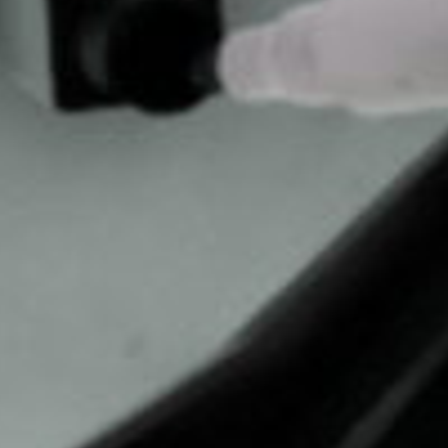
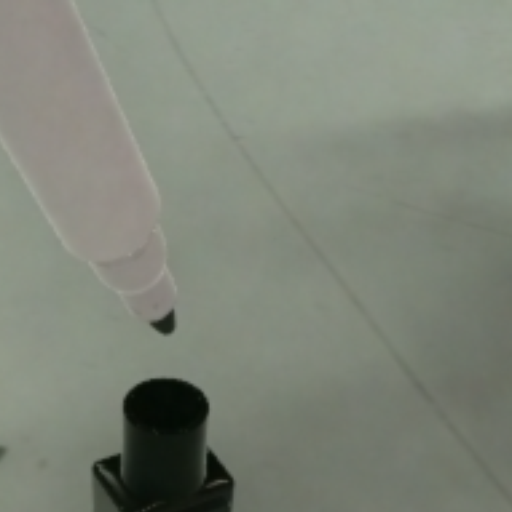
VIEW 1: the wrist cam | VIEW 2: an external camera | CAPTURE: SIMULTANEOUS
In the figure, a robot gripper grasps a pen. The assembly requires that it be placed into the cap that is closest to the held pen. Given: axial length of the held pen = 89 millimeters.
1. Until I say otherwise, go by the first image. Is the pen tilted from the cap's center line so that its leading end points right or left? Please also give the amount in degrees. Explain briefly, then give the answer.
Leading end at x=198, y=72
20 mm back along its center line: x=383, y=44
If it were straight, that would be at x=269, y=112
The difference has a component of 123.3 px right
At about 14.83 px/mm, that's 123.3 / 14.83 = 8.3 mm
Its back end leans asin(8.3 / 20) = 25° that way, so its leading end points left
Final answer: left, 25 degrees
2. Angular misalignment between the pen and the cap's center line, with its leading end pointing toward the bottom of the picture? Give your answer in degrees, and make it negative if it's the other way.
11
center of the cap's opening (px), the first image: x=166, y=55
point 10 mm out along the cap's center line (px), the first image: x=196, y=71
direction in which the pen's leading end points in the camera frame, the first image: [-0.73, 0.16, 0.66]
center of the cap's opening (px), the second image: x=166, y=405
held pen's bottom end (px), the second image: x=167, y=328
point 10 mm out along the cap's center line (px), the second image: x=169, y=327
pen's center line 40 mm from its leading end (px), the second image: x=8, y=23
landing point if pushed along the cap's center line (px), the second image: x=164, y=405
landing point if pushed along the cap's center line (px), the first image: x=168, y=56
